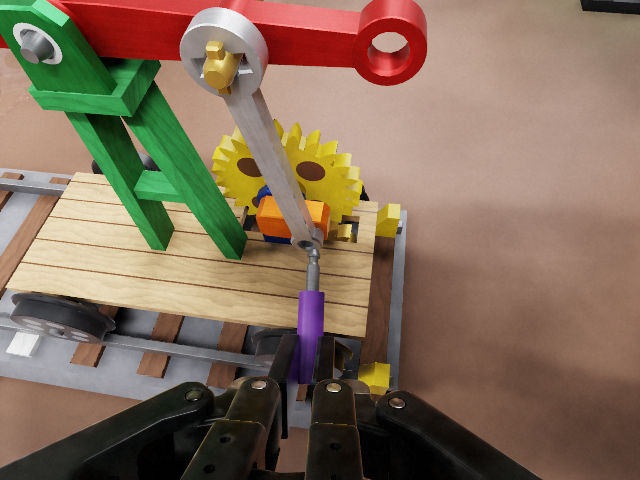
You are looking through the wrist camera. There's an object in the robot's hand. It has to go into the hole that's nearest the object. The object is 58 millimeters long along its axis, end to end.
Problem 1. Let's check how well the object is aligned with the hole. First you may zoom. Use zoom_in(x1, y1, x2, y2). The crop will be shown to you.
zoom_in(260, 230, 360, 330)
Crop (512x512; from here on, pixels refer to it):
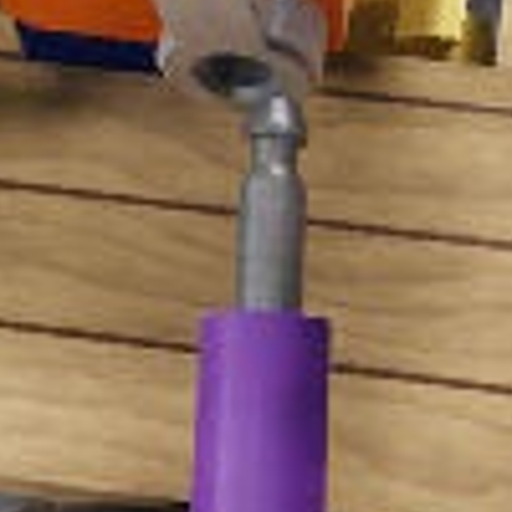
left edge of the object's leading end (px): (247, 101)
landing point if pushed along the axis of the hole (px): (280, 82)
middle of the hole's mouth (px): (236, 76)
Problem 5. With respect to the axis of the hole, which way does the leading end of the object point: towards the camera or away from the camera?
towards
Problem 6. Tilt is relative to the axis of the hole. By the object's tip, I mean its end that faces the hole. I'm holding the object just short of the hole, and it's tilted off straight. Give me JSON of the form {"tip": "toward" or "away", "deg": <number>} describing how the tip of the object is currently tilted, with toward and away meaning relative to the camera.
{"tip": "toward", "deg": 11}
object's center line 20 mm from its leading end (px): (267, 324)
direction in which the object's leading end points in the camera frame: [0.04, -0.95, 0.31]
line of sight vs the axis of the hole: 62°
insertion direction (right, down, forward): [0.15, -0.86, 0.49]
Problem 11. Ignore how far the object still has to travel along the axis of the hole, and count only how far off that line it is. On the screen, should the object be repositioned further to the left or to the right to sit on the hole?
It should be repositioned further to the left.
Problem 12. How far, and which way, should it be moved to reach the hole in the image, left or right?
4.1 mm left
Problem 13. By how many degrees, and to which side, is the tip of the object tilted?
8° to the left
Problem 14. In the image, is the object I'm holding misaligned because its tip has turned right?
No
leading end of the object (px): (277, 103)
